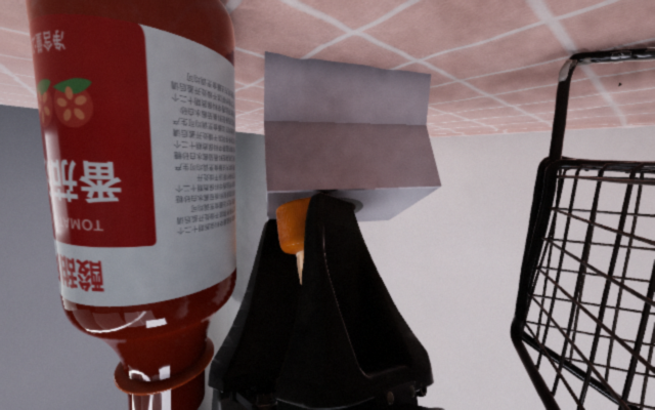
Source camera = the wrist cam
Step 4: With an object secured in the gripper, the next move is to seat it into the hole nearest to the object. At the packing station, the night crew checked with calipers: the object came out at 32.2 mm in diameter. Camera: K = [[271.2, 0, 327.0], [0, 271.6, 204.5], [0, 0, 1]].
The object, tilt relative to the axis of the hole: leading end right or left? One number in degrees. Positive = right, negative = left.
-1
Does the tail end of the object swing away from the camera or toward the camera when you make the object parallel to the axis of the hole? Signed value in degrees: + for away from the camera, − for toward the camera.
1
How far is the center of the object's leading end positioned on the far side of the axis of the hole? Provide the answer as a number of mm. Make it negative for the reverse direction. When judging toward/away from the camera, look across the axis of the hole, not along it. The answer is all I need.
-12
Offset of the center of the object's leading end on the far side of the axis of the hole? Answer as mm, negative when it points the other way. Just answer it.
-12
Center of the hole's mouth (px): (322, 211)
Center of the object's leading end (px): (308, 208)
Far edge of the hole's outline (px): (322, 219)
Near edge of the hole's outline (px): (322, 200)
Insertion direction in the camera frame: [-0.11, -0.95, 0.30]
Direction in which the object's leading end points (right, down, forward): [-0.13, -0.94, 0.31]
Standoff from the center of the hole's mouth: 1 mm
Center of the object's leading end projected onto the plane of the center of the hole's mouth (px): (308, 206)
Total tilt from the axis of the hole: 1°
